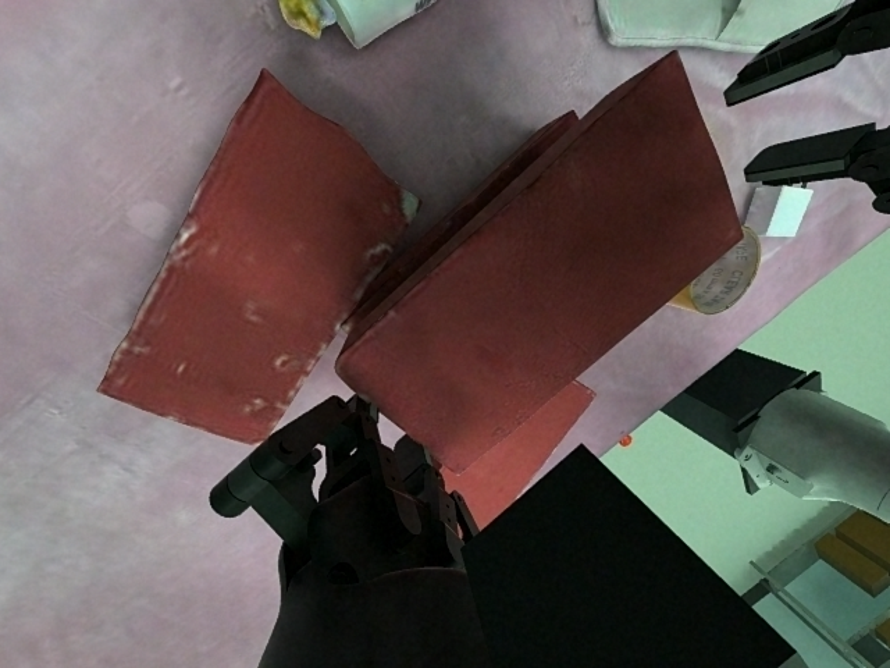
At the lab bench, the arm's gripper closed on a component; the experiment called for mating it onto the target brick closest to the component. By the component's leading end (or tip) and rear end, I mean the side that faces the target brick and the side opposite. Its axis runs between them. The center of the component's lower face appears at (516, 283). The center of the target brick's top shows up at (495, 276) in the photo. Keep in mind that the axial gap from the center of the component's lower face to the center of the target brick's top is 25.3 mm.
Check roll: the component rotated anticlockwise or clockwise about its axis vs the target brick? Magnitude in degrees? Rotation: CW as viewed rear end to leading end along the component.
anticlockwise, 1.2 deg
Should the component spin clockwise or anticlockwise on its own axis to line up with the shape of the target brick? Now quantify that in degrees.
clockwise, 1.2 deg
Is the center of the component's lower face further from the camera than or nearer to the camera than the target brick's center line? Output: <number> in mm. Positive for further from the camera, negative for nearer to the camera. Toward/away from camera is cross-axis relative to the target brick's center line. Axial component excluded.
5.7
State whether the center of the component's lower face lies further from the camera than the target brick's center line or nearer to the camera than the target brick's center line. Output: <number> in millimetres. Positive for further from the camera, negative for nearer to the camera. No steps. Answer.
5.7
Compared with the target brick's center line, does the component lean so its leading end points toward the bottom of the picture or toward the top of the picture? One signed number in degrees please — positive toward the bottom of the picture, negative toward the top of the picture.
0.1
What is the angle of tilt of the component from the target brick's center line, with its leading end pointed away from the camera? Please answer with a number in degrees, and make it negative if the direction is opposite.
4.1
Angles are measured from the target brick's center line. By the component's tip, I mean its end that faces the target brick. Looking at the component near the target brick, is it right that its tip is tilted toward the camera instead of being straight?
No
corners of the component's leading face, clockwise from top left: (342, 338), (608, 92), (674, 234), (445, 429)
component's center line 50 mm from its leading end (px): (550, 297)
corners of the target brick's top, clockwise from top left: (333, 323), (576, 104), (634, 237), (432, 412)
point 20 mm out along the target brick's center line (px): (506, 281)
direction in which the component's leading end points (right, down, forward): [-0.18, -0.32, 0.93]
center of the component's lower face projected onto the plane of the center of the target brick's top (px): (502, 278)
